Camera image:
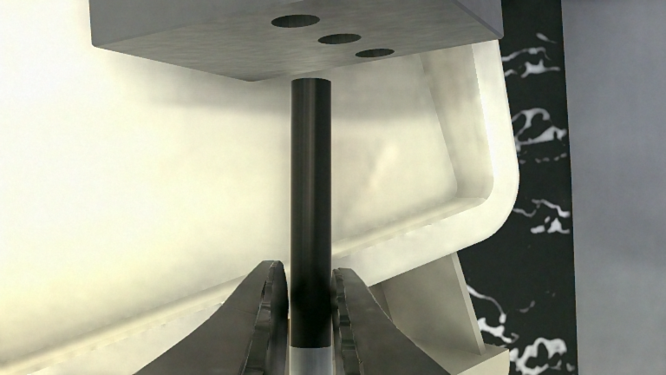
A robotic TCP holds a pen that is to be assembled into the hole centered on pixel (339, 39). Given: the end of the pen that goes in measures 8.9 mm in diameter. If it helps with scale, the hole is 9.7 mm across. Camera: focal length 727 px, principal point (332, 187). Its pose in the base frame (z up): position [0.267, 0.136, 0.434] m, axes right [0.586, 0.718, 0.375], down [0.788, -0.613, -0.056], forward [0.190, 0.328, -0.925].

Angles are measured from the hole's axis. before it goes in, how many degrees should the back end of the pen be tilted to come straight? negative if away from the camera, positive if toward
-2°

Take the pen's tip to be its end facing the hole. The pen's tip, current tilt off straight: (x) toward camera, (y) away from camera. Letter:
y

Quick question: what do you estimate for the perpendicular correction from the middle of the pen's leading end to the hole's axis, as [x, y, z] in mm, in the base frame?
[4.1, 5.9, 1.0]

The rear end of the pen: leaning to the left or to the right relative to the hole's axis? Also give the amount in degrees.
Left, 4°

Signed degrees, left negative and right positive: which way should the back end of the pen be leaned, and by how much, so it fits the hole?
+4°

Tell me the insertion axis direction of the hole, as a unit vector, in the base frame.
[-0.82, 0.57, 0.00]

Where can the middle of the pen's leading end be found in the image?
(310, 82)

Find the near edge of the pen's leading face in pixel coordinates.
(310, 77)

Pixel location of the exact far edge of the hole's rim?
(339, 44)

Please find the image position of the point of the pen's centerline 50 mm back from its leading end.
(310, 312)

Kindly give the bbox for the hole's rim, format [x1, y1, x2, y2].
[317, 33, 361, 44]

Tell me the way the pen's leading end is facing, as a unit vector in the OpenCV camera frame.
[0.00, -1.00, 0.07]

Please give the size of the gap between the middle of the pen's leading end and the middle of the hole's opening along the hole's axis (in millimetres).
9 mm

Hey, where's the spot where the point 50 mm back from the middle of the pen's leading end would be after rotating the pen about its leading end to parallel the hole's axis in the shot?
(328, 310)

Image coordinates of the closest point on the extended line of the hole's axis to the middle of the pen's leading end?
(342, 81)

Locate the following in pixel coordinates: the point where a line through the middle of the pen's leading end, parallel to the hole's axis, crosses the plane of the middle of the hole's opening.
(307, 39)
